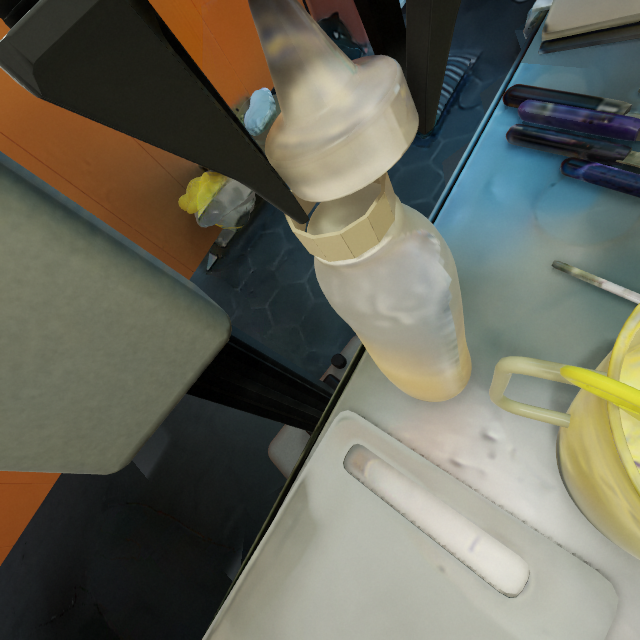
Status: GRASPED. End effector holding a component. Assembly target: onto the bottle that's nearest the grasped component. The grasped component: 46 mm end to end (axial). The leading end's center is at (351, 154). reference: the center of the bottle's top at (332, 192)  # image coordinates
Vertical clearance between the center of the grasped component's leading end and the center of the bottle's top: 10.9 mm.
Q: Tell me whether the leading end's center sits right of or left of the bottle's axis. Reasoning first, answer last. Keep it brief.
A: Leading end at (351, 154), bottle at (332, 192)
Gap along the axis ≈ 10.9 mm
Pushed straight on, it lands at (362, 179)
Its miss has a component of 32.9 px right
Scale that way ≈ 2.96 px/mm
Offset = 32.9 / 2.96 = 11.1 mm
Final answer: Right

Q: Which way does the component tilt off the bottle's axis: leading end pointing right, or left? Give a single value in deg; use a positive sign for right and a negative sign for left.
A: 1

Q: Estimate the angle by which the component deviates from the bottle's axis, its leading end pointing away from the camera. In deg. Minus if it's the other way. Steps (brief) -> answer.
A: If it were straight, the component would be seen about 53° from end-on
It's seen about 63° from end-on
Its top leans 63 - 53 = 10° farther from the camera, so its leading end points closer to the camera
Final answer: -10

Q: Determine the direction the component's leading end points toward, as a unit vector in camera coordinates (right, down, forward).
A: [0.47, 0.52, 0.71]

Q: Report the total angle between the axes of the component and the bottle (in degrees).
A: 10°
